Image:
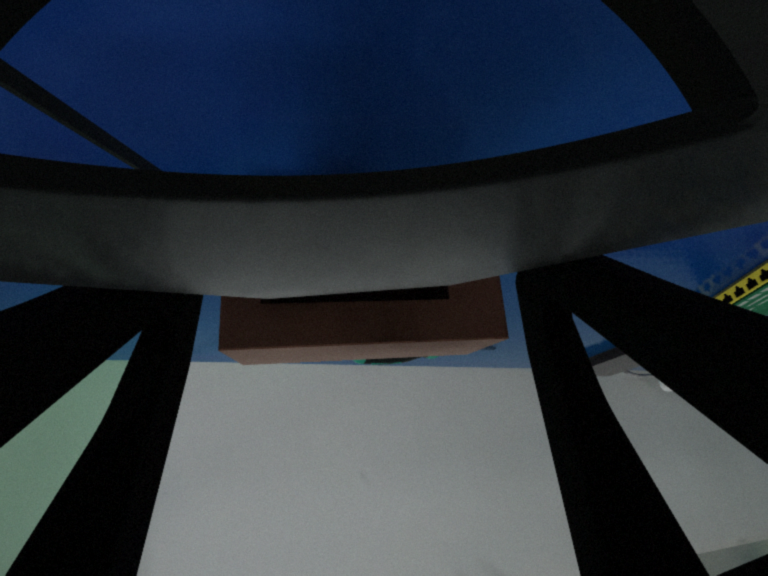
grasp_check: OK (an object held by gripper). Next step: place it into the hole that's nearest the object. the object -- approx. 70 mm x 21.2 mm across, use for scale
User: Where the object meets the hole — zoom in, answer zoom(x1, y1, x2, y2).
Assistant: zoom(270, 0, 720, 450)
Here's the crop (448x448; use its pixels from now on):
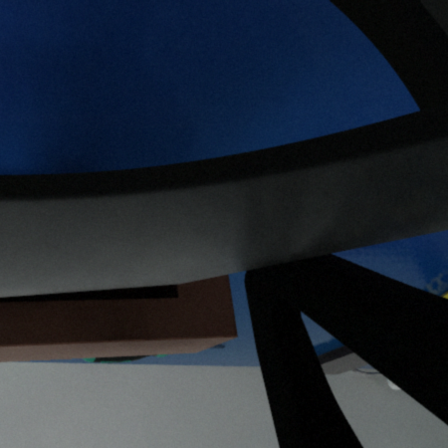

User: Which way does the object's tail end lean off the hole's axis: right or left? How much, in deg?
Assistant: Left, 1°
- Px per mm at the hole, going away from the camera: 2.3
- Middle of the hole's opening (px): [86, 268]
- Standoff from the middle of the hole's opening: 11.4 mm
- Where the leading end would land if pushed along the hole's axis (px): [86, 272]
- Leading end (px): [88, 263]
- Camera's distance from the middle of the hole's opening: 16.6 cm
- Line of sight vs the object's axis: 6°

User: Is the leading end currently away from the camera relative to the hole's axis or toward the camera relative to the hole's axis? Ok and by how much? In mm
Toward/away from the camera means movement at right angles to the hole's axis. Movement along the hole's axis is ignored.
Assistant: Toward, 1.8 mm

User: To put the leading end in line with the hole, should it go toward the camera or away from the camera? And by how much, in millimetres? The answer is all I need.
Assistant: Away, 1.8 mm

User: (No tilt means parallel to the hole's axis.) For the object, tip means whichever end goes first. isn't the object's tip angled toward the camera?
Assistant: no

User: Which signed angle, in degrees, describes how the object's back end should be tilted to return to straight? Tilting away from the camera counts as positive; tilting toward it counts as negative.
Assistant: +15°
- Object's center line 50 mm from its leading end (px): [90, 244]

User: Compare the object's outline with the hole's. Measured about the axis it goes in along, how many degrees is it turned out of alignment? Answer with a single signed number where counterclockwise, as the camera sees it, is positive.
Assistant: +2 degrees
